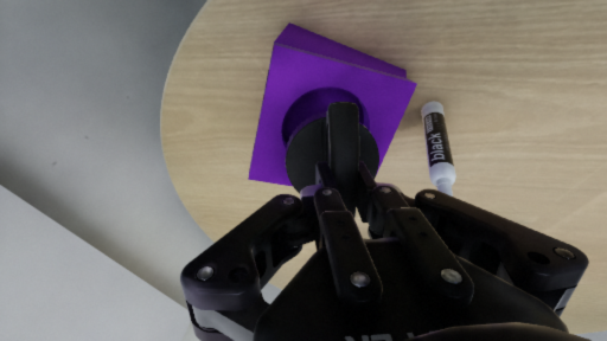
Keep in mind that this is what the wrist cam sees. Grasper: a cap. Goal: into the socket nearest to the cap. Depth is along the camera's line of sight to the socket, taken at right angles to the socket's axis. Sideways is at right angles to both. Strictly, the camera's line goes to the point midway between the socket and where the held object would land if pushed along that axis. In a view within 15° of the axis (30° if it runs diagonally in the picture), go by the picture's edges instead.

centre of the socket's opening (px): x=326, y=131
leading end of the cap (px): x=329, y=155
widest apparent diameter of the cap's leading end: 88 px
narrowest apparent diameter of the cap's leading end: 82 px
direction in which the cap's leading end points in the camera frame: [-0.05, -0.33, 0.94]
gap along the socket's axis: 12 mm
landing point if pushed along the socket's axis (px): x=326, y=148
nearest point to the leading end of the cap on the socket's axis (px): x=329, y=138

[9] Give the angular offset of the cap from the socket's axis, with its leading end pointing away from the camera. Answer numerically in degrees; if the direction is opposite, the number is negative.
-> 12

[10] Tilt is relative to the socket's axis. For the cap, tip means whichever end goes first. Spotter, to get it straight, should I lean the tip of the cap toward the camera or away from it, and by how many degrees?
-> Toward the camera, 12°

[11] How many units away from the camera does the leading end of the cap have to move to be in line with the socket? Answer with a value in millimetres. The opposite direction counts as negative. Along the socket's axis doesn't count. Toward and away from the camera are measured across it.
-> -14

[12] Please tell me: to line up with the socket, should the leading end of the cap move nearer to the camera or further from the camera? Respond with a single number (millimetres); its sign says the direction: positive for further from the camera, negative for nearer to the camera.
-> -14
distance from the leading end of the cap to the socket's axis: 15 mm
